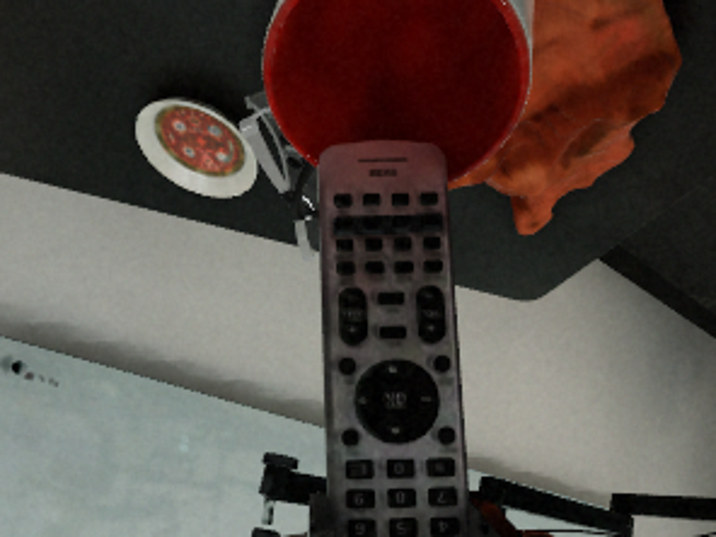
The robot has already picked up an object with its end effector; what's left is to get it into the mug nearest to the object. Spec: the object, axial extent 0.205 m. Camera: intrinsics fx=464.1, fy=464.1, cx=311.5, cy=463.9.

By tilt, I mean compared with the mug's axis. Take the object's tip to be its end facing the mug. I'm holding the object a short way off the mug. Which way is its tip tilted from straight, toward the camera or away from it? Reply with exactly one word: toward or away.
away
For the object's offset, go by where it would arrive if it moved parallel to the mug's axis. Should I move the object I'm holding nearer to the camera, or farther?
I should move it nearer.
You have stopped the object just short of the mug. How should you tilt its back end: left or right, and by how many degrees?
Left, 12°
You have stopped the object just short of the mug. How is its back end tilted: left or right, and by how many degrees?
Right, 12°
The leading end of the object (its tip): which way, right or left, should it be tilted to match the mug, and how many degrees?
Right, 12°
